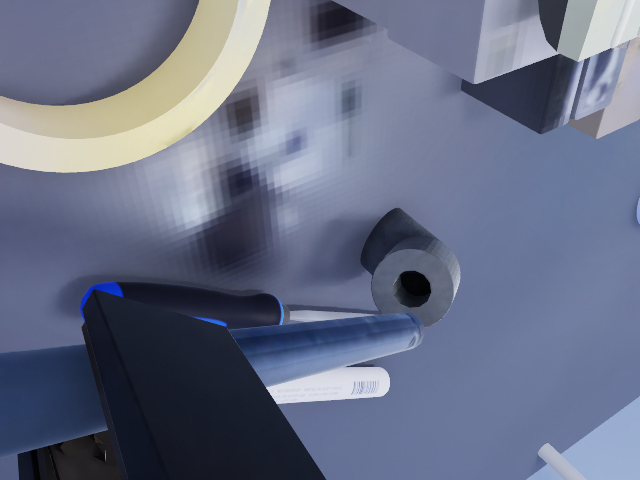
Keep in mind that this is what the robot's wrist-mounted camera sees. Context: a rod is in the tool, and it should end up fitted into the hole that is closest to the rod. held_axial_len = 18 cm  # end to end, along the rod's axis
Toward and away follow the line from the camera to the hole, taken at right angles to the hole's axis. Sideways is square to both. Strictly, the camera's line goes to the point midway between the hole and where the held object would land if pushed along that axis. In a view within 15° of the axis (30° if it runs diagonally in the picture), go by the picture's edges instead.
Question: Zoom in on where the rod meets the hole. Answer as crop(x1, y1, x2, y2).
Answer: crop(290, 240, 500, 450)
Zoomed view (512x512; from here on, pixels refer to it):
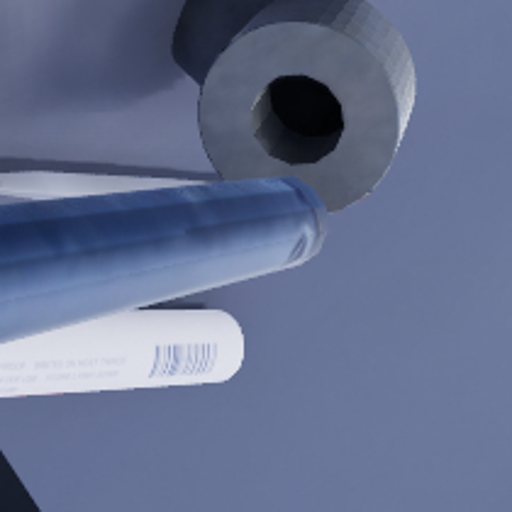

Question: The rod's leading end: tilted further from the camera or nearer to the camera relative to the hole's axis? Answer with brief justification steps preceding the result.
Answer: Leading end at (285, 220)
50 mm back along its center line: (157, 243)
If it were straight, that would be at (219, 346)
The difference has a component of 48.8 px nearer to the camera
At about 7.26 px/mm, that's 48.8 / 7.26 = 6.7 mm
Its rear end leans asin(6.7 / 50) = 8° that way, so its leading end points further from the camera
=> further

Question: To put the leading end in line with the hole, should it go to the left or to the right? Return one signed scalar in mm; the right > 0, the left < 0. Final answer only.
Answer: -6.3

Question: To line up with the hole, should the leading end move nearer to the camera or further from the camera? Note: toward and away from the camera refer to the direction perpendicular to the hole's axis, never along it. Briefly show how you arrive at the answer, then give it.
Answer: Leading end at (285, 220), hole at (296, 120)
Gap along the axis ≈ 21.8 mm
Pushed straight in, it lands at (306, 180)
Its miss has a component of 47.8 px further from the camera
Scale that way ≈ 5.63 px/mm
Offset = 47.8 / 5.63 = 8.5 mm
=> nearer
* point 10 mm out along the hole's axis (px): (287, 135)
